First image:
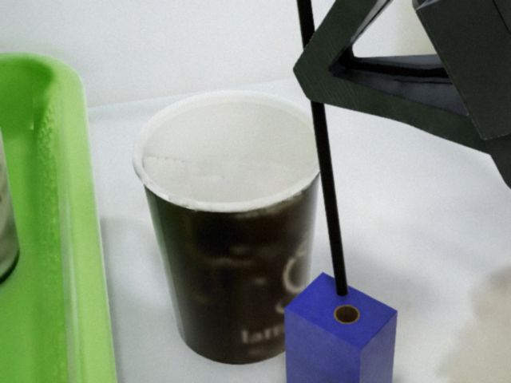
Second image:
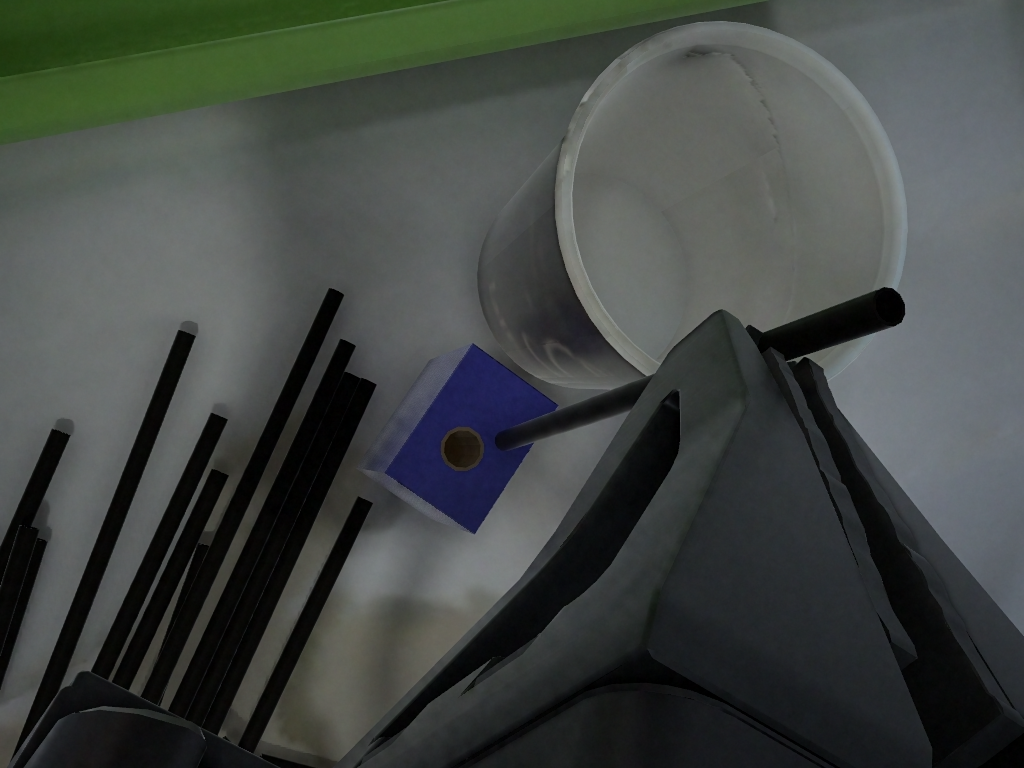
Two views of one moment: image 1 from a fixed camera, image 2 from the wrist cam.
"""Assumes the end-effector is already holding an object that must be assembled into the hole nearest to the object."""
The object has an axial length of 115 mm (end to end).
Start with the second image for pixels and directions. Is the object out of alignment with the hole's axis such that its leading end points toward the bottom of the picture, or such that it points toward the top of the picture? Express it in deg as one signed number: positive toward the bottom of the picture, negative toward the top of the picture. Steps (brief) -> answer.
Leading end at (504, 440)
50 mm back along its center line: (612, 403)
If it were straight, that would be at (587, 440)
The difference has a component of 37.4 px toward the top of the picture
At about 6.25 px/mm, that's 37.4 / 6.25 = 6.0 mm
Its tail end leans asin(6.0 / 50) = 7° that way, so its leading end points toward the bottom of the picture
Answer: 7
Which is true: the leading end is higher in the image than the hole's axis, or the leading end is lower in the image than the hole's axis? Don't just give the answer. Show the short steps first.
Leading end at (504, 440), hole at (462, 448)
Gap along the axis ≈ 2.4 mm
Pushed straight in, it lands at (501, 440)
Its miss has a component of 7.9 px toward the top of the picture
Scale that way ≈ 4.87 px/mm
Offset = 7.9 / 4.87 = 1.6 mm
Answer: higher
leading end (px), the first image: (342, 292)
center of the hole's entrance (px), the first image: (346, 314)
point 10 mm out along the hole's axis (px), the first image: (347, 294)
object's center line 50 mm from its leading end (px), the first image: (326, 173)
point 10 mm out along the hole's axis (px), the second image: (473, 449)
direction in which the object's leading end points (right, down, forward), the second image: [-0.36, 0.17, 0.92]
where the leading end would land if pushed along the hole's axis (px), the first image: (342, 297)
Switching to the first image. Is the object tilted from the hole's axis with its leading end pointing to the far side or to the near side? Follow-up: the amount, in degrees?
near side, 5°
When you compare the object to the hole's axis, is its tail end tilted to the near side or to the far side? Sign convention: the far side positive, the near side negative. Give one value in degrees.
5
